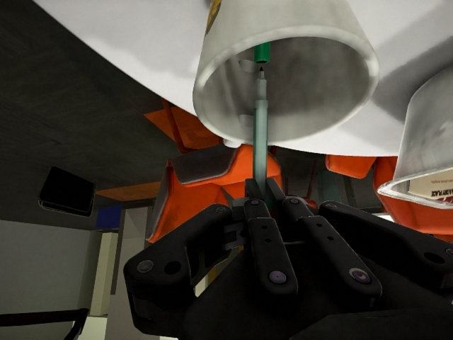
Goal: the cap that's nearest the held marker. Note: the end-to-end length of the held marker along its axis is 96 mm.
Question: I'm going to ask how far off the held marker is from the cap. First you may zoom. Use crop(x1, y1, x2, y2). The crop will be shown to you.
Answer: crop(220, 20, 320, 120)
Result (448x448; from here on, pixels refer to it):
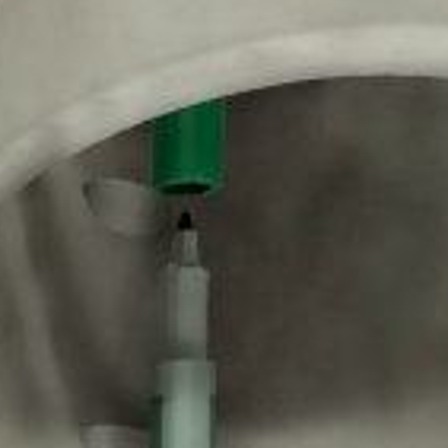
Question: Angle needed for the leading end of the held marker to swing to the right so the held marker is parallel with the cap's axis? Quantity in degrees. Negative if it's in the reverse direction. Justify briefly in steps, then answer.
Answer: Leading end at (185, 210)
30 mm back along its center line: (182, 421)
If it were straight, that would be at (180, 421)
The difference has a component of 1.7 px to the right
At about 6.64 px/mm, that's 1.7 / 6.64 = 0.3 mm
Its rear end leans asin(0.3 / 30) = 1° that way, so its leading end points to the left
Final answer: +1
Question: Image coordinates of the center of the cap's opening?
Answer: (186, 188)
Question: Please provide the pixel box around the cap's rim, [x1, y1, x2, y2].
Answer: [161, 182, 211, 194]
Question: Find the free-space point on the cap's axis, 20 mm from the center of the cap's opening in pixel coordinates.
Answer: (183, 333)
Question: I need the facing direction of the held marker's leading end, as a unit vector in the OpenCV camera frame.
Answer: [-0.01, -0.98, -0.20]
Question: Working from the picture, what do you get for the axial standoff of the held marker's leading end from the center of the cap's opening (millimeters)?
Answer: 2.6 mm
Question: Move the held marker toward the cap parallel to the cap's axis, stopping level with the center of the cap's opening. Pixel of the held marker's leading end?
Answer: (185, 191)
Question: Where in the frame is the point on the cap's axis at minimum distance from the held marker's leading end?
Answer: (186, 207)
